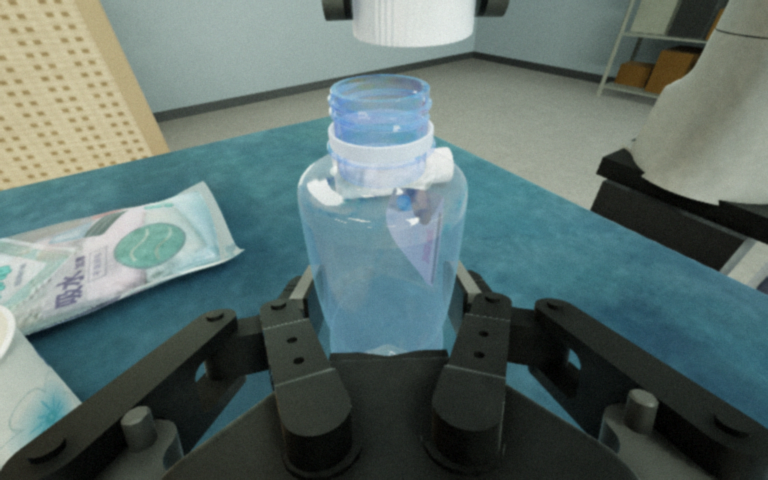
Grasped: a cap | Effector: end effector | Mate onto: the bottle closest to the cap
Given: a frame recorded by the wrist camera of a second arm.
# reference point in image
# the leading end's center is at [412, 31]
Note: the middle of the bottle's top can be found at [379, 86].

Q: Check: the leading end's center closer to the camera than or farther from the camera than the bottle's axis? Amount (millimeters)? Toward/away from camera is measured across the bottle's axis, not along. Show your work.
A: Leading end at [412, 31], bottle at [379, 86]
Gap along the axis ≈ 11.9 mm
Pushed straight on, it lands at [410, 79]
Its miss has a component of 6.2 px farther from the camera
Scale that way ≈ 0.94 px/mm
Offset = 6.2 / 0.94 = 6.6 mm
So: farther, 6.6 mm
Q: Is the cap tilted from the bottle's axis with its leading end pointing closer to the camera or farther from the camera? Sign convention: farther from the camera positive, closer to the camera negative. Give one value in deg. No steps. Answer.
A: 5
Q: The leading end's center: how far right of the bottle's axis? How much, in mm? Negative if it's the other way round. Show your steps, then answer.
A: Leading end at [412, 31], bottle at [379, 86]
Gap along the axis ≈ 11.9 mm
Pushed straight on, it lands at [410, 79]
Its miss has a component of 31.1 px right
Scale that way ≈ 3.53 px/mm
Offset = 31.1 / 3.53 = 8.8 mm
So: 8.8
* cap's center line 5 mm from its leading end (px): [412, 9]
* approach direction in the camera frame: [0.02, 0.78, 0.63]
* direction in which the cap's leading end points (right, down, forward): [0.03, 0.72, 0.69]
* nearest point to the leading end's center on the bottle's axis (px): [378, 36]
